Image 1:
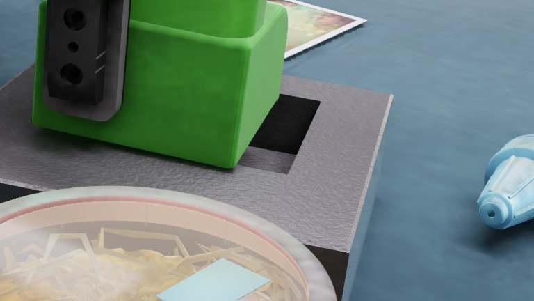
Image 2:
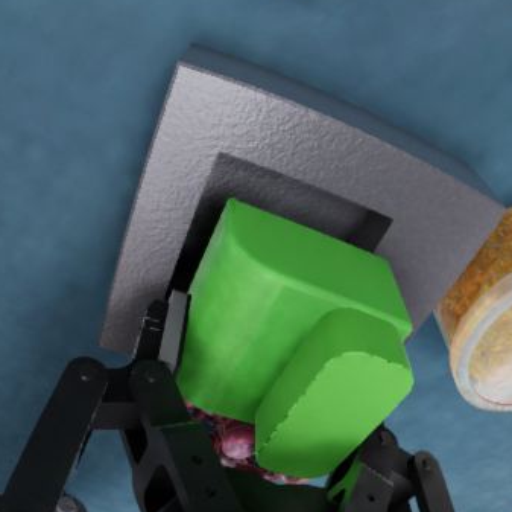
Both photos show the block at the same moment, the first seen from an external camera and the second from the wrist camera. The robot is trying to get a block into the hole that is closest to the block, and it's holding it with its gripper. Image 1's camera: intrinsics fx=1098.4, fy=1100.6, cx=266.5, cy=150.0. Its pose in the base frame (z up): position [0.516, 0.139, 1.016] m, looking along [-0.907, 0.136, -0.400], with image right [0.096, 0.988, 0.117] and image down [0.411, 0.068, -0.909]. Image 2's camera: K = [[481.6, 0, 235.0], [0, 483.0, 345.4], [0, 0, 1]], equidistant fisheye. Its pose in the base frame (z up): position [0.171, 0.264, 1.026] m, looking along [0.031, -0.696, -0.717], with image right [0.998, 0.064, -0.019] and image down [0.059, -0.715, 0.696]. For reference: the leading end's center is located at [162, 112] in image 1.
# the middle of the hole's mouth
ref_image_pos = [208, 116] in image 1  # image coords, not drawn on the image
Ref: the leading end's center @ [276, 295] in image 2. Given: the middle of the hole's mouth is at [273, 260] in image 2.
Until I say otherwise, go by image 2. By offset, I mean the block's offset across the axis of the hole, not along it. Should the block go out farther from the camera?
No
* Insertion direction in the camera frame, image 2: [0.02, -0.70, 0.72]

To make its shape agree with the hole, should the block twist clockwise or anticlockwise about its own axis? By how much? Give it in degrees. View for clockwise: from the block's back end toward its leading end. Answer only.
Anticlockwise, 1°
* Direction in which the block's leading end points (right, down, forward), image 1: [-0.14, 0.91, 0.39]
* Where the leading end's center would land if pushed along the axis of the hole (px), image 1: [161, 116]
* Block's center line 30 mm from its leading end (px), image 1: [172, 22]
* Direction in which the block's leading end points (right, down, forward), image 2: [0.03, -0.68, 0.73]
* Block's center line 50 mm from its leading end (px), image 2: [282, 396]
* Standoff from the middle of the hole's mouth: 1.5 mm
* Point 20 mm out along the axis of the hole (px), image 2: [275, 294]
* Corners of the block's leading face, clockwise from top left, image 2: [229, 195], [389, 261], [310, 372], [172, 328]

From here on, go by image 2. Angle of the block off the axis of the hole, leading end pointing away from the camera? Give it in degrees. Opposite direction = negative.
+1
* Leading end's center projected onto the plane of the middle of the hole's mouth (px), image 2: [276, 293]
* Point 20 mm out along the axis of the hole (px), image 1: [214, 58]
